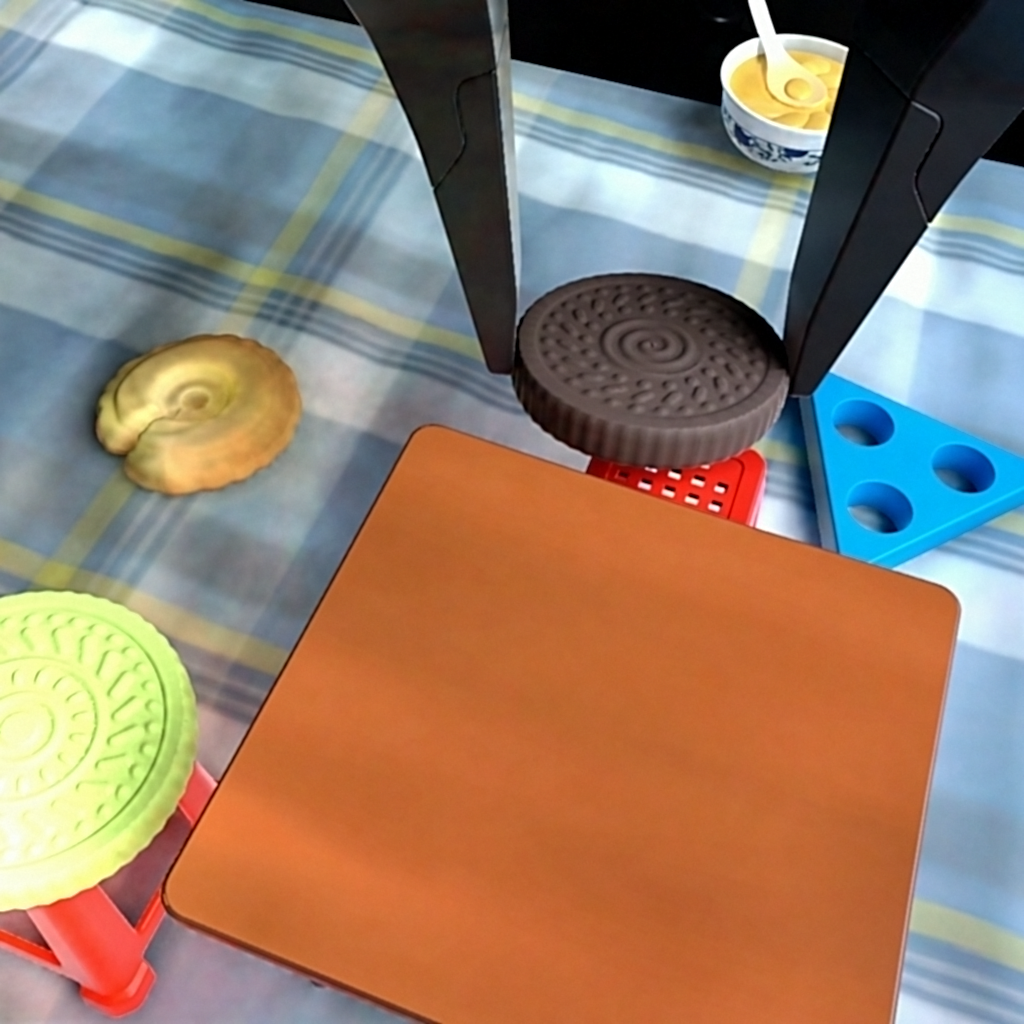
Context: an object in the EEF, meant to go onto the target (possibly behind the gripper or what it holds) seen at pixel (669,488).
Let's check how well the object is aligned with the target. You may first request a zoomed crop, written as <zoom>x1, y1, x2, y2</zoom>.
<zoom>290, 200, 870, 780</zoom>
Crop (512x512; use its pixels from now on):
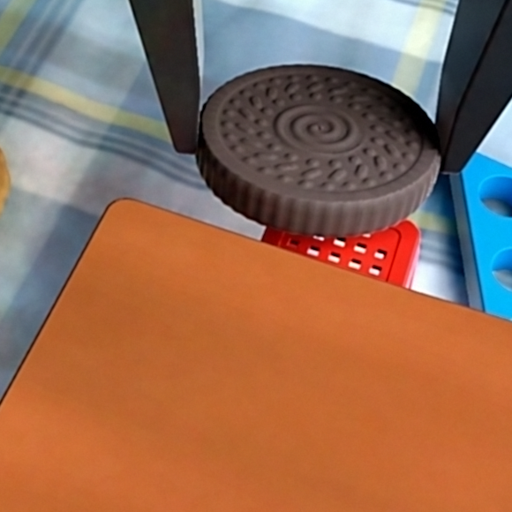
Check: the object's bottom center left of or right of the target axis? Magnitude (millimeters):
Left, 7.8 mm
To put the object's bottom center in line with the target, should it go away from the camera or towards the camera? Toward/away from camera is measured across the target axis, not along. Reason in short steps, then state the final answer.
Bottom at (313, 162), target at (334, 255)
Gap along the axis ≈ 6.5 mm
Pushed straight on, it lands at (308, 185)
Its miss has a component of 62.7 px away from the camera
Scale that way ≈ 4.01 px/mm
Offset = 62.7 / 4.01 = 15.6 mm
So: Towards
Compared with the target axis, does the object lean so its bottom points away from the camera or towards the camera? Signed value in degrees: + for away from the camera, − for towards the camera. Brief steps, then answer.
Bottom at (313, 162)
10 mm back along its center line: (321, 119)
If it were straight, that would be at (321, 126)
The difference has a component of 7.2 px away from the camera
At about 3.9 px/mm, that's 7.2 / 3.9 = 1.8 mm
Its top leans asin(1.8 / 10) = 10° that way, so its bottom points towards the camera
So: -10
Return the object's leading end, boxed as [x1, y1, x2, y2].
[194, 96, 432, 241]
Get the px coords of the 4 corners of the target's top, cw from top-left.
(283, 179), (426, 222), (391, 339), (237, 290)
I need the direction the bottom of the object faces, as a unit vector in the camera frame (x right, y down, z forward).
[-0.06, 0.72, 0.69]
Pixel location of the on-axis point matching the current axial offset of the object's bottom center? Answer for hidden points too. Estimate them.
(340, 233)
